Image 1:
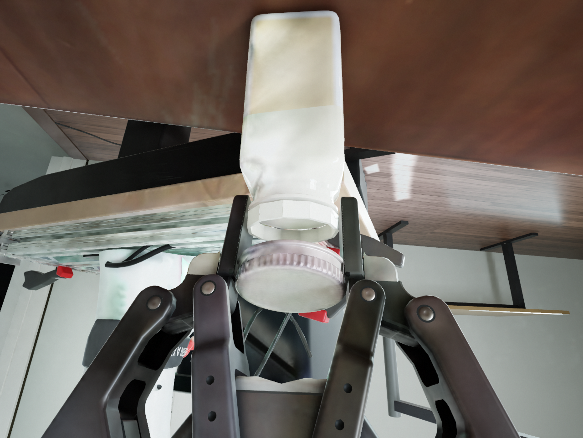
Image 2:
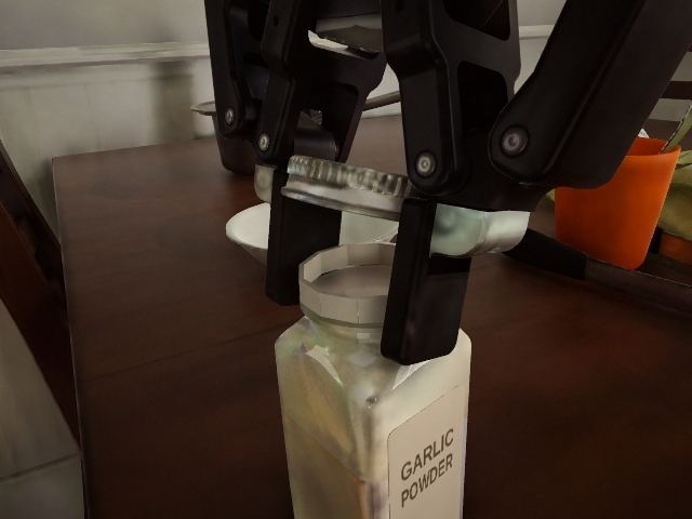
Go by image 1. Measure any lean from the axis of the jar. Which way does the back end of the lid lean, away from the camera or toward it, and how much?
Toward the camera, 18 degrees.
